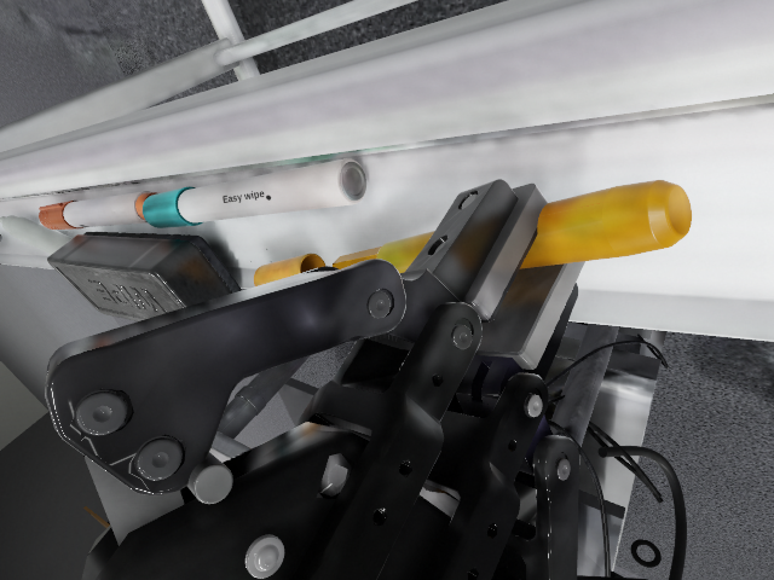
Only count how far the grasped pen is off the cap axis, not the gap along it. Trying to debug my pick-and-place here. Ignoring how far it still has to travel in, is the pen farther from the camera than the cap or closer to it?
Farther

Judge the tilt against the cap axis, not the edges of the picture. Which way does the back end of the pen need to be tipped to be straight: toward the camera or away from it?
The back end needs to be tipped away from the camera.

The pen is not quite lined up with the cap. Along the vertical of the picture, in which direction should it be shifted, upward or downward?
Upward

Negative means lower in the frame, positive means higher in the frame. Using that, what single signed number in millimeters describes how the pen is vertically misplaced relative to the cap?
-2.7 mm
